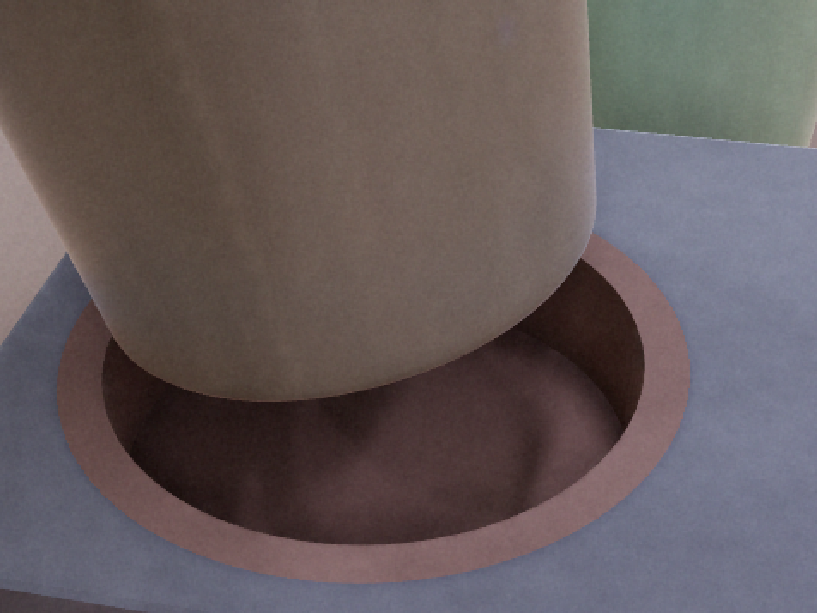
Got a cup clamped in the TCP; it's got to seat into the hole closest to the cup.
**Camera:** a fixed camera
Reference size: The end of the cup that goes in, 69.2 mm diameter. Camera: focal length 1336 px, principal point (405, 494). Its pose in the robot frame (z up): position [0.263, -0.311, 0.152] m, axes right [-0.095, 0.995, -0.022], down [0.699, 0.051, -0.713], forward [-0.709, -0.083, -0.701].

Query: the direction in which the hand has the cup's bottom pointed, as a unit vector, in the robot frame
[0.03, 0.19, -0.98]
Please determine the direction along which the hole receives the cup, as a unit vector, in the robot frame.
[0.00, 0.00, -1.00]
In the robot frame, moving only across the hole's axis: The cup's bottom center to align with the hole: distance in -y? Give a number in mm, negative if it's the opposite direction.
-4.2
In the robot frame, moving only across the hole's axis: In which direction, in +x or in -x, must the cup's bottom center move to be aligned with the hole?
+x
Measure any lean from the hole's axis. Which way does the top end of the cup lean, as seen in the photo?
Left
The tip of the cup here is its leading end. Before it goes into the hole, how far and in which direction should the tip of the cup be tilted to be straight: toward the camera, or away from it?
3° away from the camera
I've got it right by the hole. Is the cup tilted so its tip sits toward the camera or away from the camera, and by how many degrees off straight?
Tip toward the camera, 3°
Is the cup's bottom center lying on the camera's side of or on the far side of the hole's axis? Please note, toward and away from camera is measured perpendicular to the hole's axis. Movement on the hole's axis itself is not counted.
far side
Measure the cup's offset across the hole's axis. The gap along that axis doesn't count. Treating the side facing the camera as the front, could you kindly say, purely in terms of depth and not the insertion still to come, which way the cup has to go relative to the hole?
Toward the front
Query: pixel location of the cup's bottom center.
(349, 251)
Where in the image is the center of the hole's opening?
(373, 349)
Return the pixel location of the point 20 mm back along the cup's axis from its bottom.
(311, 115)
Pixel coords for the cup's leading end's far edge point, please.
(346, 139)
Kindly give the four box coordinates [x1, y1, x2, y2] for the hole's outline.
[103, 203, 643, 544]
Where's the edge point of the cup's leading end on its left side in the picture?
(114, 302)
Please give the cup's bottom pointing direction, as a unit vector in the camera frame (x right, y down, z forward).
[0.21, 0.73, 0.65]
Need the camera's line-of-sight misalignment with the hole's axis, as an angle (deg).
52
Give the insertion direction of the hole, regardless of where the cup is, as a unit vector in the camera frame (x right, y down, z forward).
[0.02, 0.71, 0.70]
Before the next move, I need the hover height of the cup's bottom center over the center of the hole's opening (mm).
7.4
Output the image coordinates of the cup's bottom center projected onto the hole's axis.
(370, 303)
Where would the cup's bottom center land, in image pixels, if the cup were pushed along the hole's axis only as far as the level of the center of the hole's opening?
(352, 296)
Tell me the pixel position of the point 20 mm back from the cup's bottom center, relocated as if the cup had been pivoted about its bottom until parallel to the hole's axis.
(341, 115)
